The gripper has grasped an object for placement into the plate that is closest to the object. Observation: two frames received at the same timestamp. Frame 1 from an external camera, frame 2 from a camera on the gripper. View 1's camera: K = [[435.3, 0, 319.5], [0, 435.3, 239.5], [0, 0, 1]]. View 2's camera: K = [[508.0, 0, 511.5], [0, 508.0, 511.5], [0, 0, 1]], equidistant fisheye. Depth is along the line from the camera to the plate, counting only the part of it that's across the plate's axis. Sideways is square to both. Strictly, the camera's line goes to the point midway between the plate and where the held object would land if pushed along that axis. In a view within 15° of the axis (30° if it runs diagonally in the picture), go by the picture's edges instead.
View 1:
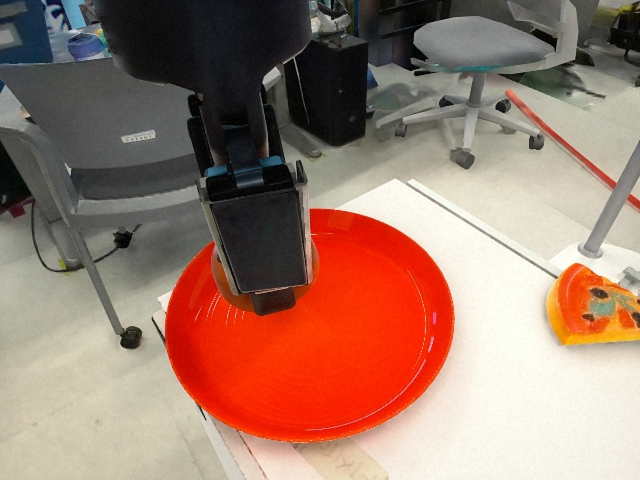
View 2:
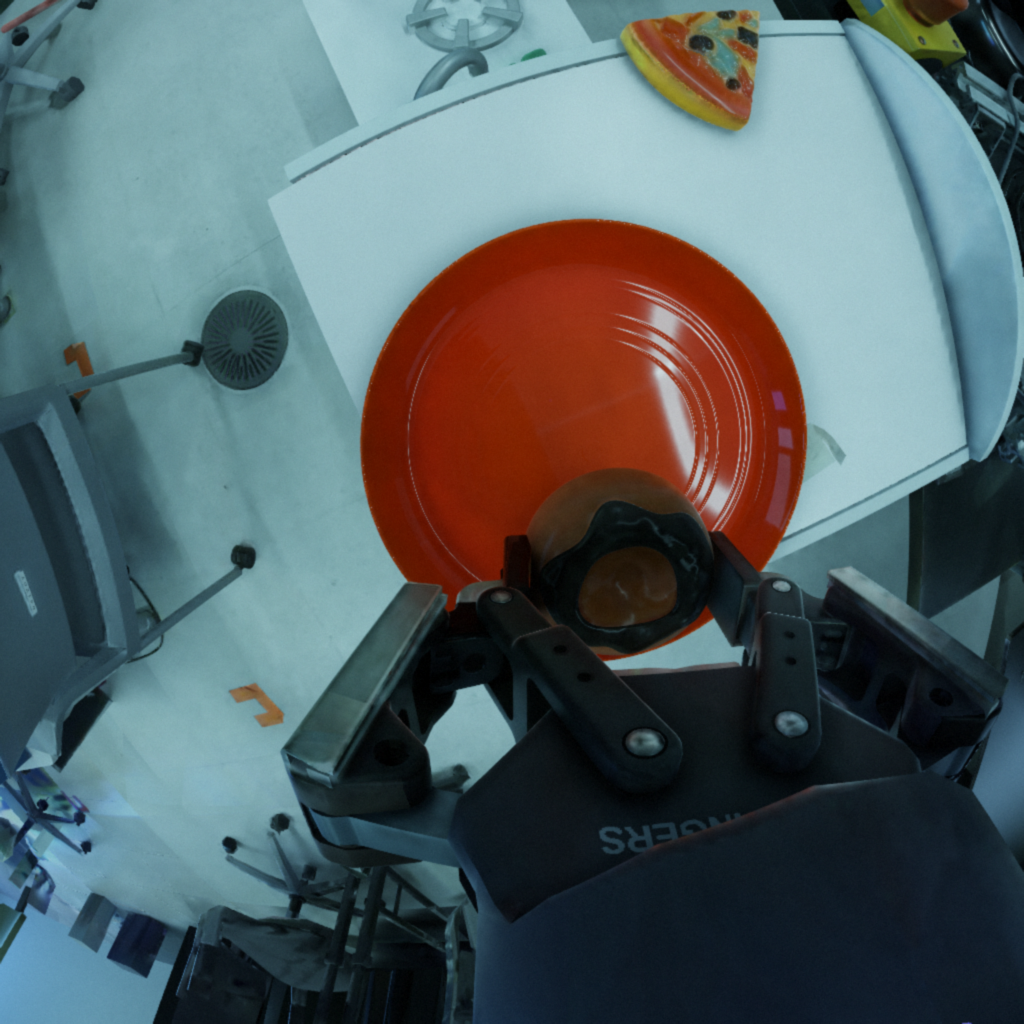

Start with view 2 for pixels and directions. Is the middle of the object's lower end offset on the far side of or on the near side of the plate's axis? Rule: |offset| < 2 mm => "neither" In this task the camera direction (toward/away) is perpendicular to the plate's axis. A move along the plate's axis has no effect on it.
Far side

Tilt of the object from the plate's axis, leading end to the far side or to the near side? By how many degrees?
4° to the near side

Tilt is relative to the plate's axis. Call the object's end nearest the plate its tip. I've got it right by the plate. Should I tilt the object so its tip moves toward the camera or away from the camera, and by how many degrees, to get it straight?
Tip away from the camera, 4°

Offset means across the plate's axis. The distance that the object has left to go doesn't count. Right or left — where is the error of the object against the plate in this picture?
Left

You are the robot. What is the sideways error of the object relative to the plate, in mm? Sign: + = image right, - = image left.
-12.9 mm
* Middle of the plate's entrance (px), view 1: [310, 298]
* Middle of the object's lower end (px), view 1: [268, 271]
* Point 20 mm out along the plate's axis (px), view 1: [309, 277]
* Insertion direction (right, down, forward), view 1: [0.04, 0.74, 0.68]
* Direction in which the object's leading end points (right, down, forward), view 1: [0.11, 0.71, 0.70]
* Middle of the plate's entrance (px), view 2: [601, 459]
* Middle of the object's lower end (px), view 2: [612, 551]
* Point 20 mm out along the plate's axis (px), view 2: [611, 473]
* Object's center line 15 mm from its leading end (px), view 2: [621, 574]
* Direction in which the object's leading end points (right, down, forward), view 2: [-0.02, -0.41, 0.91]
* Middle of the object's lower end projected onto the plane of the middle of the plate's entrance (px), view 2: [597, 519]
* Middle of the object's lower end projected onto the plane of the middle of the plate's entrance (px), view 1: [274, 305]

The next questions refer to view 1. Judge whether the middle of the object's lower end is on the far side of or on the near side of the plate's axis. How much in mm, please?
2.1 mm to the near side

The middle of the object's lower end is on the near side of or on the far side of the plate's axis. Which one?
Near side
